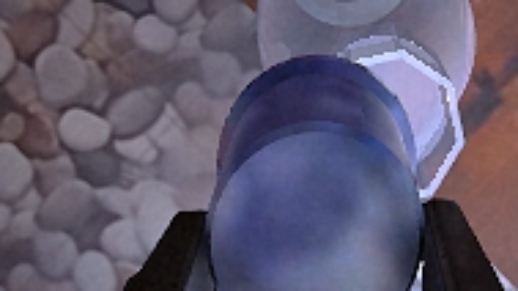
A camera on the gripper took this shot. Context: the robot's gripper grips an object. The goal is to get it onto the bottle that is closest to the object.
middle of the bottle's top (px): x=388, y=128
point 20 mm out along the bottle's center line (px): x=404, y=197
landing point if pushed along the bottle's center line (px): x=317, y=139
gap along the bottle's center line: 4.6 mm
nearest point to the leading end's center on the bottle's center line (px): x=392, y=142

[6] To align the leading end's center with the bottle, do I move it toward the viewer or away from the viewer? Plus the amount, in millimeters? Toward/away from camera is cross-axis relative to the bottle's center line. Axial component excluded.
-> 0.3 mm toward

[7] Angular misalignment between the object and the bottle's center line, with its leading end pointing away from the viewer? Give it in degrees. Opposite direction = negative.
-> -2.0
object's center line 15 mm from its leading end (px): x=316, y=213
